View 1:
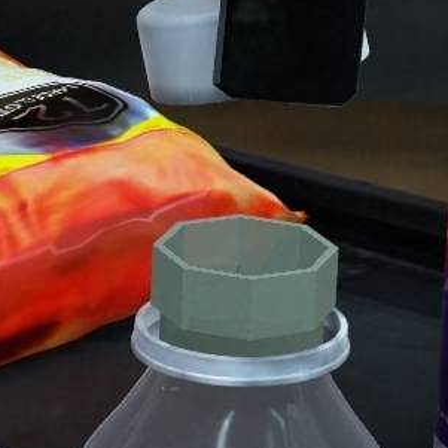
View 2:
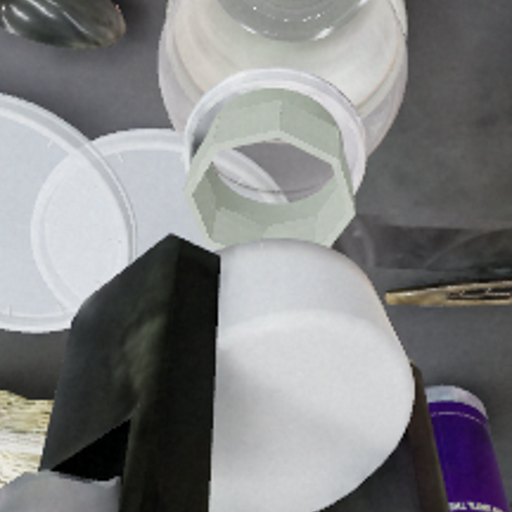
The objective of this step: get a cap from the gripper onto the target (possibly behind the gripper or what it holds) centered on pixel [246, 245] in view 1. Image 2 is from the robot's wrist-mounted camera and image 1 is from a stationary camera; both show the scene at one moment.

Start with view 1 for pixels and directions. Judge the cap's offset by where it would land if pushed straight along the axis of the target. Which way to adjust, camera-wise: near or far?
Near.
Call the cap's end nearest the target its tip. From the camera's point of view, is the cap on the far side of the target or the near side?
The far side
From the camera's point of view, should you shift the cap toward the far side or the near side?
The near side
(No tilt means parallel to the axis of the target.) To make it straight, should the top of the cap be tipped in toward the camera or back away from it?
It should be tipped 7 degrees in toward the camera.
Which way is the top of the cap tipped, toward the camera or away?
away
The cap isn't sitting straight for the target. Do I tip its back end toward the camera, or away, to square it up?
Toward
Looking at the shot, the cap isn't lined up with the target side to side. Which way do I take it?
Left
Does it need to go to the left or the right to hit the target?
left
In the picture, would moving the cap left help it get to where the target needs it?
Yes
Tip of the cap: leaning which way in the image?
Right
